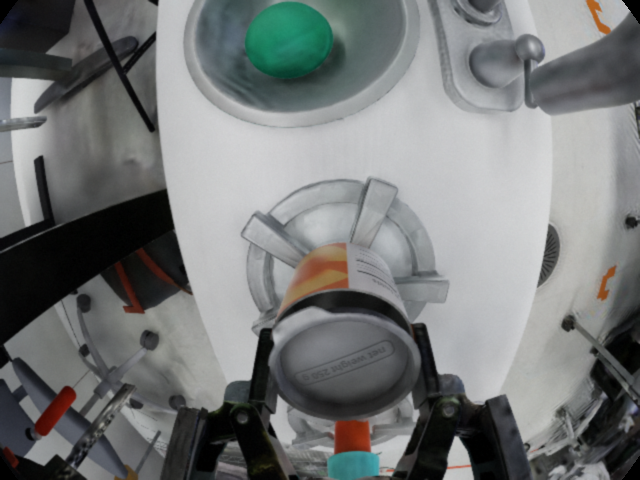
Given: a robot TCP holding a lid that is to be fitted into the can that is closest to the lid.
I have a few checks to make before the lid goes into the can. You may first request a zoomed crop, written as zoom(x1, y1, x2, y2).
zoom(210, 230, 460, 480)
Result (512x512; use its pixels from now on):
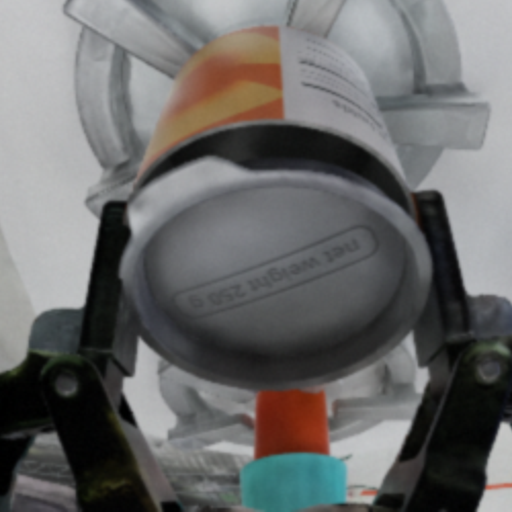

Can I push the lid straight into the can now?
No. Swing the lid's back end 2° away from the camera, pivoting on its leading end. Shift the lid 1 mm left and 6 mm toward the camera. Then guide it straight in.
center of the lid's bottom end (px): (275, 272)
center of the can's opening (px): (270, 246)
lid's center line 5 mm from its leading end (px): (275, 287)
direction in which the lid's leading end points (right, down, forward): [0.06, -0.27, 0.96]
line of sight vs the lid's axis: 42°
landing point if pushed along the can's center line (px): (275, 266)
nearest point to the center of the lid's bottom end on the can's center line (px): (270, 252)
